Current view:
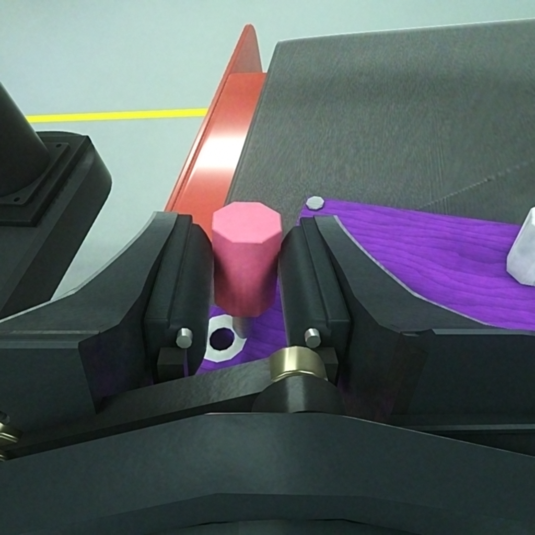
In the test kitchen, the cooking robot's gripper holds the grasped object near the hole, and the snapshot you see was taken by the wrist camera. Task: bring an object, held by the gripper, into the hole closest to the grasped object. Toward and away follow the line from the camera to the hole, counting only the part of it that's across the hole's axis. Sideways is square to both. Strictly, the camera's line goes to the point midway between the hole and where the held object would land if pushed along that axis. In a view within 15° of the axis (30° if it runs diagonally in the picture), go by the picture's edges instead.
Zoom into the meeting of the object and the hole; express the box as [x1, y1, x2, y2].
[160, 270, 310, 420]
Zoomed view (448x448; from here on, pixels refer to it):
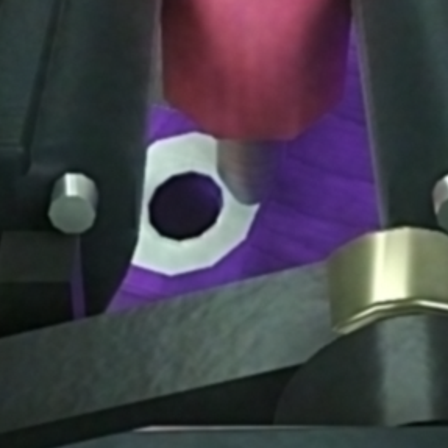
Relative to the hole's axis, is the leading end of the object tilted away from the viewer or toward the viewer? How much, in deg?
toward, 5°
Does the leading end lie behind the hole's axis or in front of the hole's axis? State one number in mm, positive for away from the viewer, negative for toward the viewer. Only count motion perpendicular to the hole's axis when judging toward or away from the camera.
-5.8
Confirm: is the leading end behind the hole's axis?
no
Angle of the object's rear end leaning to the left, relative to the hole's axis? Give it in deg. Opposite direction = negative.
-16
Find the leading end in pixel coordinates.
(249, 192)
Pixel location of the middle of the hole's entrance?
(183, 201)
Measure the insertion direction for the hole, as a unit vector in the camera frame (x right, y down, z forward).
[0.15, 0.59, 0.79]
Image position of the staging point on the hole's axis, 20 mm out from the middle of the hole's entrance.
(139, 118)
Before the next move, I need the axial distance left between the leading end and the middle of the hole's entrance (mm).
4.5 mm
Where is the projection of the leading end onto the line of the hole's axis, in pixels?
(174, 183)
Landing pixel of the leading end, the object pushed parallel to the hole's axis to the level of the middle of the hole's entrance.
(256, 210)
